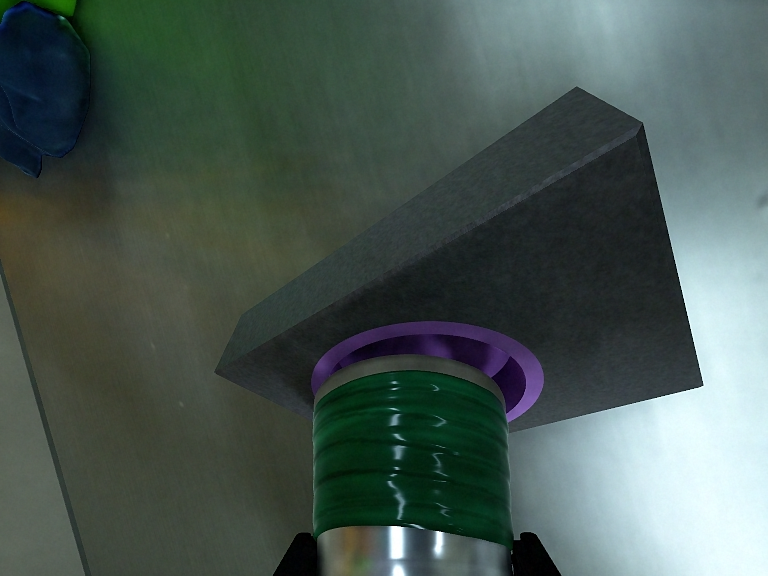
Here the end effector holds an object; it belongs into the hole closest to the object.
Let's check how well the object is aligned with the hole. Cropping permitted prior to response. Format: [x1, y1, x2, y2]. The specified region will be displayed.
[200, 196, 580, 576]
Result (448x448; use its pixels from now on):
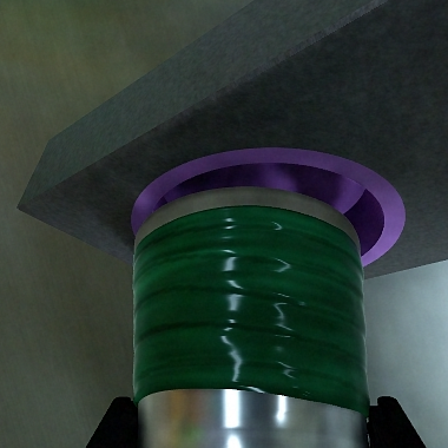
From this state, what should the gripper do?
Move the object 5.2 mm to the right and 3.3 mm toward the viewer. Then push it straight in.
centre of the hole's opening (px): [264, 234]
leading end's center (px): [245, 250]
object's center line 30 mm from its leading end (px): [248, 389]
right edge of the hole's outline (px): [382, 233]
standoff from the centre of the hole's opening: 2.7 mm
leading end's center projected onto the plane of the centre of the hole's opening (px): [244, 240]
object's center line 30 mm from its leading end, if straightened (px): [248, 390]
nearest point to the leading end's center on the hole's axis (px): [264, 244]
